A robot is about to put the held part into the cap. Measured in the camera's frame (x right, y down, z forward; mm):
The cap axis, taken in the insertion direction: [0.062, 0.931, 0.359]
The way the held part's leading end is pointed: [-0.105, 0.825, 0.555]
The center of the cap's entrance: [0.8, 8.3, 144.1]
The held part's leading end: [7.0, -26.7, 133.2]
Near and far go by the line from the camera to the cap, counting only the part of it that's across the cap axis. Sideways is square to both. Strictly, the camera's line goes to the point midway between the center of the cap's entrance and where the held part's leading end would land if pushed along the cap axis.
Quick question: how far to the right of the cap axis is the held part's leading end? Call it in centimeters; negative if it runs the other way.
0.85
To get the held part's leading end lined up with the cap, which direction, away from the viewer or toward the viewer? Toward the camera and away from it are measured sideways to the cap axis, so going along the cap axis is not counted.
toward
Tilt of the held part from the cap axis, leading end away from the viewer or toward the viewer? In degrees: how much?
away, 13°
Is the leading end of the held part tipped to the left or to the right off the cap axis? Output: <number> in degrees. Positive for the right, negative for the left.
-10
